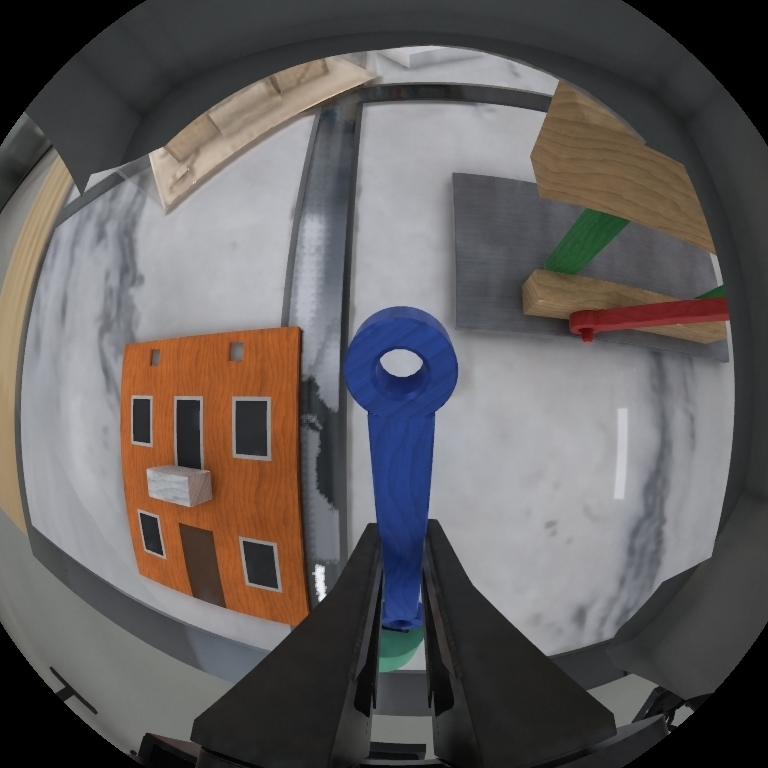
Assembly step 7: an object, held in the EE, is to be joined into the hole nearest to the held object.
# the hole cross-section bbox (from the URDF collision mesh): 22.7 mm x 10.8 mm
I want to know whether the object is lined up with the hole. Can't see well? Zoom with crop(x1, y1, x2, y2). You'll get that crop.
crop(340, 520, 480, 660)
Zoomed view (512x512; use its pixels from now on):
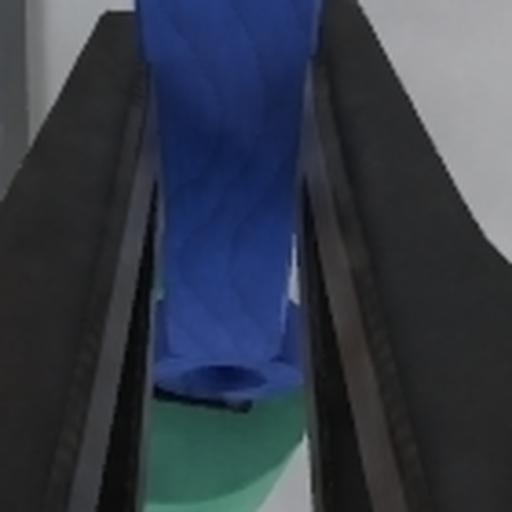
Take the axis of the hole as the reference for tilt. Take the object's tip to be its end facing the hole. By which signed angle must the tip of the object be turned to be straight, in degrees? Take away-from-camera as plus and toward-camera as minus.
-5°
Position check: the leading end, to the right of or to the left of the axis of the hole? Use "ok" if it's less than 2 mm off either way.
Right
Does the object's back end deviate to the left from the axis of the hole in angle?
Yes
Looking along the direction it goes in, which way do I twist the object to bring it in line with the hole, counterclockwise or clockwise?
Twist it 4° clockwise.
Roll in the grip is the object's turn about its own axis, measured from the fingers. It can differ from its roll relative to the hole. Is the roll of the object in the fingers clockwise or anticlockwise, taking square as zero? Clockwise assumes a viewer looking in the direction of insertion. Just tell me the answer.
Clockwise
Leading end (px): (226, 370)
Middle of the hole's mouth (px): (168, 366)
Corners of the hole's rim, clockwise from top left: (97, 322), (249, 346), (241, 408), (83, 383)
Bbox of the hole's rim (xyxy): [83, 322, 249, 408]
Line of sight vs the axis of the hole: 23°
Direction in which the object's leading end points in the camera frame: [0.04, 0.89, 0.46]
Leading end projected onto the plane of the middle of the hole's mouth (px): (223, 378)
